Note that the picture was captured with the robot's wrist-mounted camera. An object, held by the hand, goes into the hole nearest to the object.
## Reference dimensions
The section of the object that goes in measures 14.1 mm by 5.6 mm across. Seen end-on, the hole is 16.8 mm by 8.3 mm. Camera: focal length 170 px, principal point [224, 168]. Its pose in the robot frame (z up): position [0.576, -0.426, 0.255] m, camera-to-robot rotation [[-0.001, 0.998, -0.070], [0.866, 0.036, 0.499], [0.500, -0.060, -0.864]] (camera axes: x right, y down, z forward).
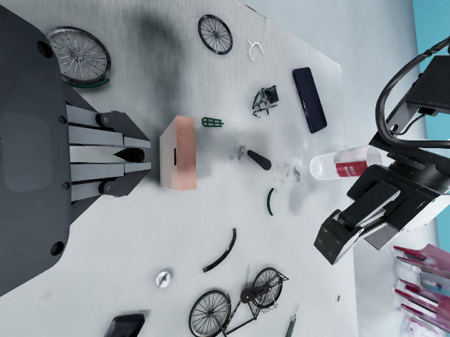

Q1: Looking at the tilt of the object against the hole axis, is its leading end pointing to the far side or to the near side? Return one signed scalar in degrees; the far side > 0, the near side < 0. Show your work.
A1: If it were straight, the object would be seen about 85° from end-on
It's seen about 99° from end-on
Its back end leans 99 - 85 = 14° to the far side, so its leading end points to the near side
Answer: -14
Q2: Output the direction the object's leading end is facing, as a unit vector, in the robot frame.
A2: [-0.01, 0.97, 0.24]
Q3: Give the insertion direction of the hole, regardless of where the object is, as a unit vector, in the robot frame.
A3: [-0.05, 1.00, 0.00]
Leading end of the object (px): [145, 155]
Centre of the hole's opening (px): [175, 156]
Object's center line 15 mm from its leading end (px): [126, 155]
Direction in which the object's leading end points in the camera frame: [0.96, 0.01, 0.27]
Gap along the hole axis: 26.5 mm
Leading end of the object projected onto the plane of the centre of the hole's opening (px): [174, 156]
